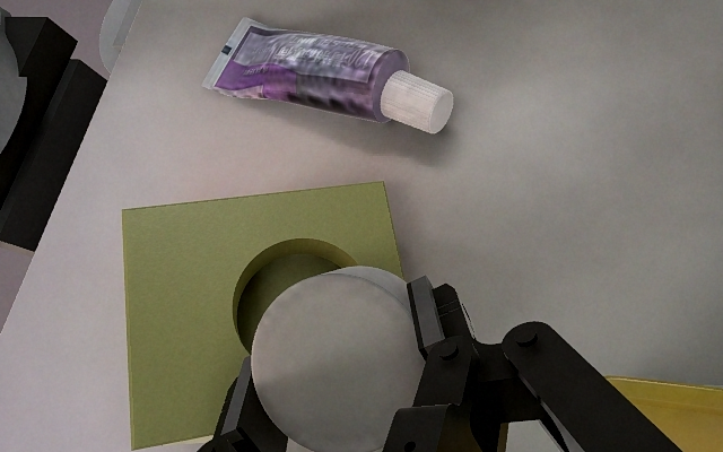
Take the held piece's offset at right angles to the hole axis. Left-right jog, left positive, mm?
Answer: 21 mm
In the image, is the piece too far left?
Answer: No
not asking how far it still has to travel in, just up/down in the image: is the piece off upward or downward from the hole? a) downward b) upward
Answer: a
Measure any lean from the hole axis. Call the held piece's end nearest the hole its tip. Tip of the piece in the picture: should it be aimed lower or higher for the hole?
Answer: lower
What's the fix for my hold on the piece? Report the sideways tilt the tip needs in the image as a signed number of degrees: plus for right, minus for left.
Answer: -20°
